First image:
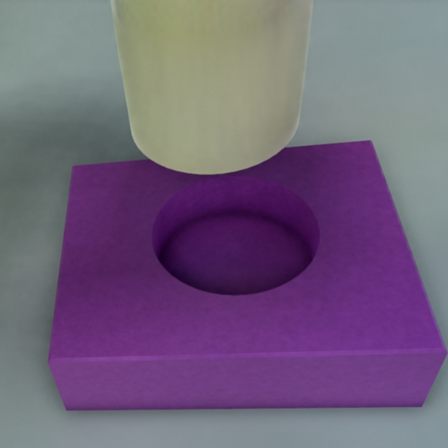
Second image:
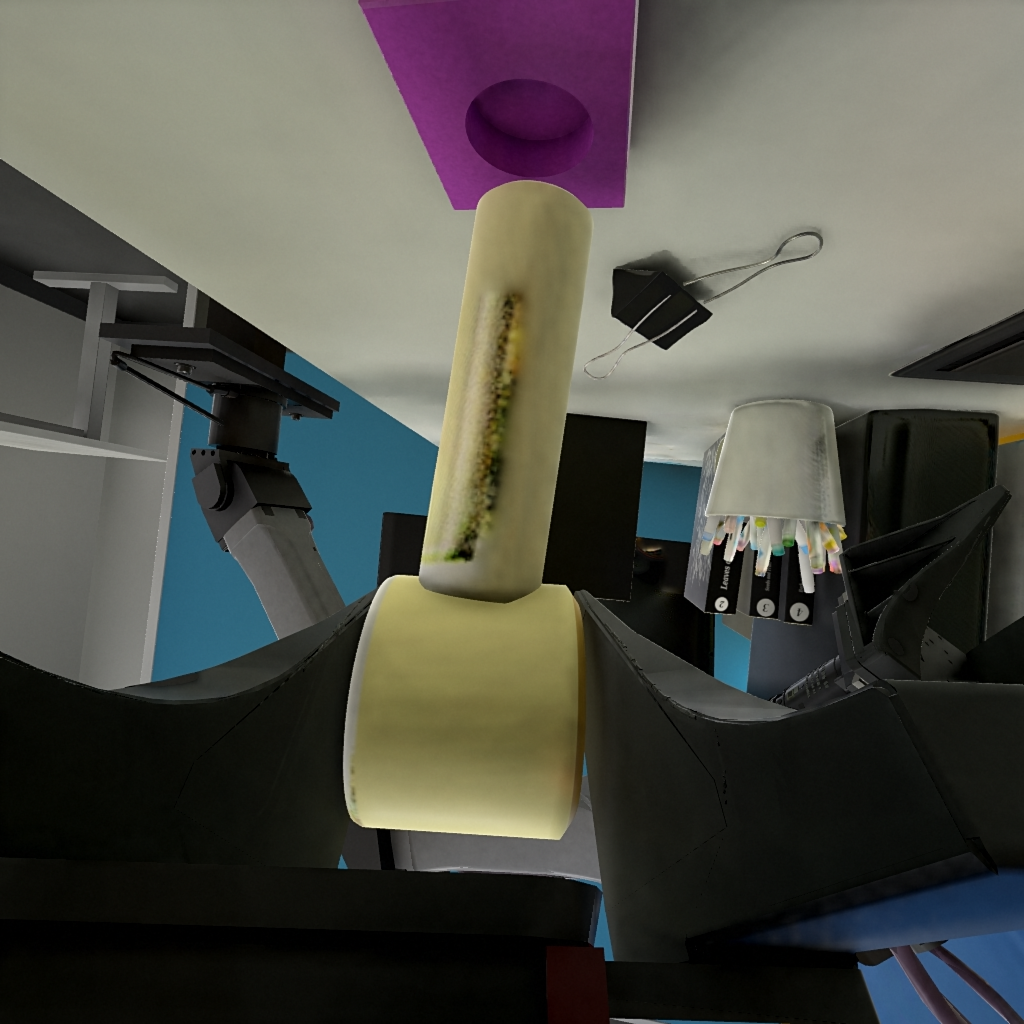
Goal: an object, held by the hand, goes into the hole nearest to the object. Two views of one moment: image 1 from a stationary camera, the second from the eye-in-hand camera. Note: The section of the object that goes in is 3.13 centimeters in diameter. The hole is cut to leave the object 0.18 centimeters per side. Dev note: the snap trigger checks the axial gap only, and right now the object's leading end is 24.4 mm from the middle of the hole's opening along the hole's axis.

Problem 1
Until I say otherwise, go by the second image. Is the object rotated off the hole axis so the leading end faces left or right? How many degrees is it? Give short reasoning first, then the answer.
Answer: Leading end at [533, 212]
50 mm back along its center line: [513, 400]
If it were straight, that would be at [514, 400]
The difference has a component of 1.2 px left
At about 3.85 px/mm, that's 1.2 / 3.85 = 0.3 mm
Its back end leans asin(0.3 / 50) = 0° that way
Final answer: 0°

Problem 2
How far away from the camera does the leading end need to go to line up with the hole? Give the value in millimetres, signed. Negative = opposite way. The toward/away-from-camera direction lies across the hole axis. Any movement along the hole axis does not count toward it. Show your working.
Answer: The second image: leading end at [533, 212], hole at [529, 134]
The first image: leading end at [212, 129], hole at [232, 230]
Let g be the gap along the axis, d the offset away from the second image's camera, and s the offset to the right in the second image
s ≈ 3.3 mm
In the second image it looks 16.6 mm out along the axis: 0.79 g + 0.61 d - 0.01 s = 16.6
In the first image it looks -4.0 mm across the axis (right is positive): 0.99 d + 0.12 s = -4.0
Solving: g = 24.5 mm, d = -4.4 mm
Final answer: 4.4
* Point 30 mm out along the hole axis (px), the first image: [234, 116]
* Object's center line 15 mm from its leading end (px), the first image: [211, 60]
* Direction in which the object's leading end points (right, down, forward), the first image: [0.18, 0.65, 0.74]
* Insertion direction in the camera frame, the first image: [0.18, 0.65, 0.74]
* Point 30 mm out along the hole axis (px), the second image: [518, 241]
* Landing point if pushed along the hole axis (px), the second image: [542, 122]
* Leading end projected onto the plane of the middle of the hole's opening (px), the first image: [214, 218]
